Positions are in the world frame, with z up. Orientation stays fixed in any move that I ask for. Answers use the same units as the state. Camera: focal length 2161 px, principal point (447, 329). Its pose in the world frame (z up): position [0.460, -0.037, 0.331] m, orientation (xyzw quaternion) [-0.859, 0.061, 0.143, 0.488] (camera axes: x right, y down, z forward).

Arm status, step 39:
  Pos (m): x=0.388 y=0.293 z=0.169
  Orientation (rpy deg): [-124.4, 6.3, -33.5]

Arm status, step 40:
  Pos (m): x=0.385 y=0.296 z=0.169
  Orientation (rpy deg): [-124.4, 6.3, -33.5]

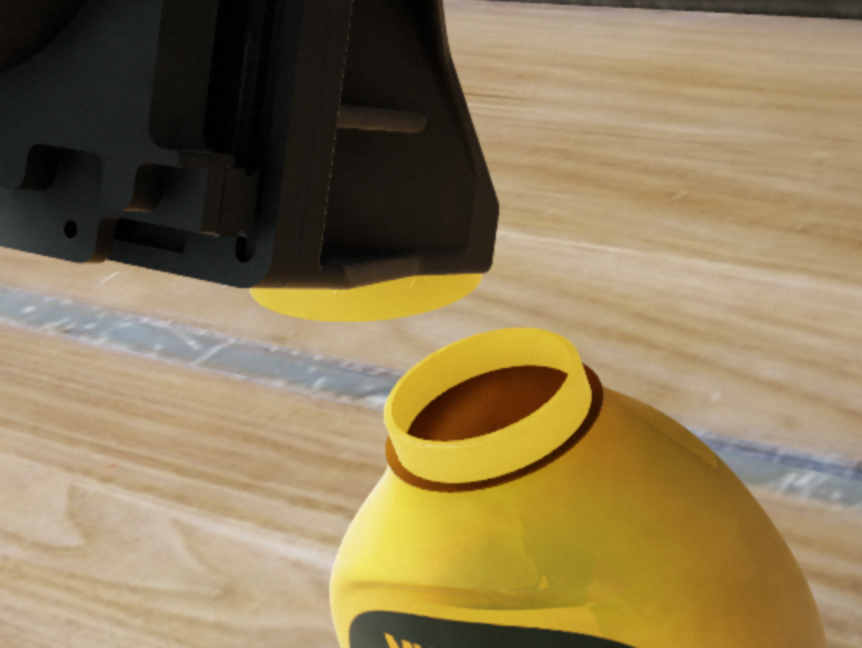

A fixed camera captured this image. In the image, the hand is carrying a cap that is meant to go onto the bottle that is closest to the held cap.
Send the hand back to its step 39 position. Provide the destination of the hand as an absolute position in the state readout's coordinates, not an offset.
x=0.388 y=0.293 z=0.169

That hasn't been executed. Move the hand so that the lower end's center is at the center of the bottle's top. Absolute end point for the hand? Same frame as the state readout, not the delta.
x=0.399 y=0.290 z=0.147
